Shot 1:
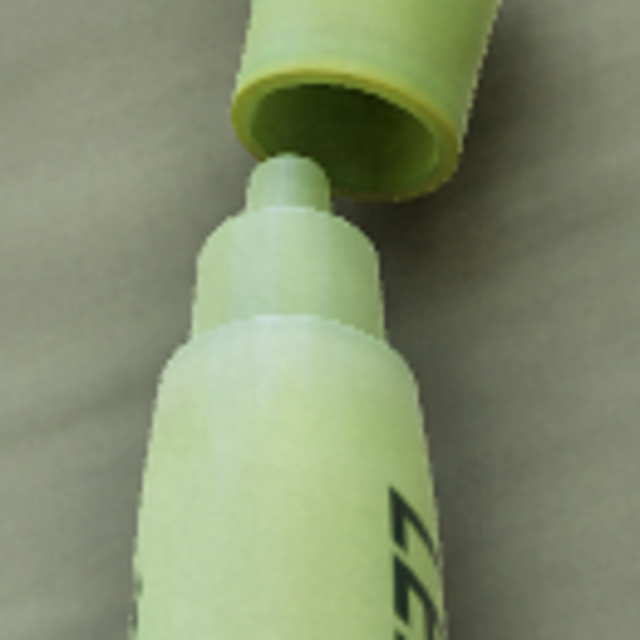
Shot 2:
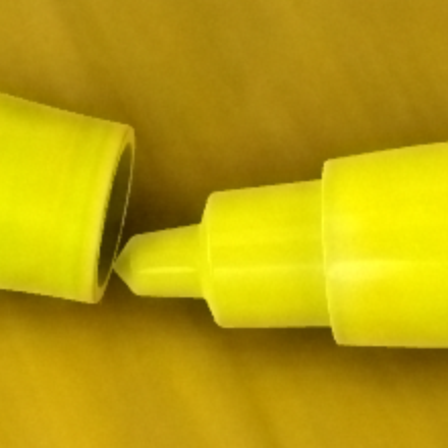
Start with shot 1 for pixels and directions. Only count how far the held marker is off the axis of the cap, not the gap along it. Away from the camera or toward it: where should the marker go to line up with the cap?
Toward it
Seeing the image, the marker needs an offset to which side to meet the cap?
The right
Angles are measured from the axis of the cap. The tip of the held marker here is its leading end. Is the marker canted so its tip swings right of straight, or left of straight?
Left
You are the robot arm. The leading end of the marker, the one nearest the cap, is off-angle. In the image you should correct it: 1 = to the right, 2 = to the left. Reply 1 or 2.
1
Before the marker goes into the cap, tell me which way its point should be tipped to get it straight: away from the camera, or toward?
Toward
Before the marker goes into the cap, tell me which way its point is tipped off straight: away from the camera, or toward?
Away
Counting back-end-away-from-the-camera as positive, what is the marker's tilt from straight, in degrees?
-11 degrees
